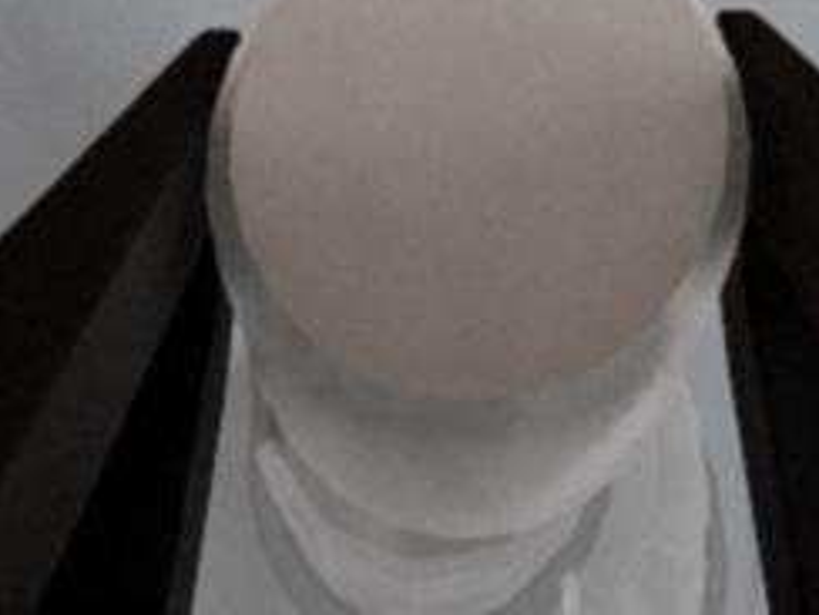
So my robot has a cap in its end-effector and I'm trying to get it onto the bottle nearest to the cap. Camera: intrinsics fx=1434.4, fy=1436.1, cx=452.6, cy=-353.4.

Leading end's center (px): (474, 265)
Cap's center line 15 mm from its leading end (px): (476, 198)
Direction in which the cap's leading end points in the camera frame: [0.00, 0.65, 0.76]
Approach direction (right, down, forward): [-0.02, 0.65, 0.76]

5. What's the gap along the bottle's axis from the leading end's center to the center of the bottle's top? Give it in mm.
Unclear when looking along the axis: roughly 2 to 17 mm. A look from the side would settle it.
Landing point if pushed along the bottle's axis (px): (469, 316)

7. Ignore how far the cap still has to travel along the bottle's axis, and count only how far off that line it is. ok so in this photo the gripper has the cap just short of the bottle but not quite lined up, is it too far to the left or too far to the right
too far to the right

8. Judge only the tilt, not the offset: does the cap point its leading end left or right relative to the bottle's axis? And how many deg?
Right, 1 deg

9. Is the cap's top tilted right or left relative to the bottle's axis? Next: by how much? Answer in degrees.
Left, 1 deg

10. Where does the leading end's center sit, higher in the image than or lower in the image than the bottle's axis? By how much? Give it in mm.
Higher, 4 mm
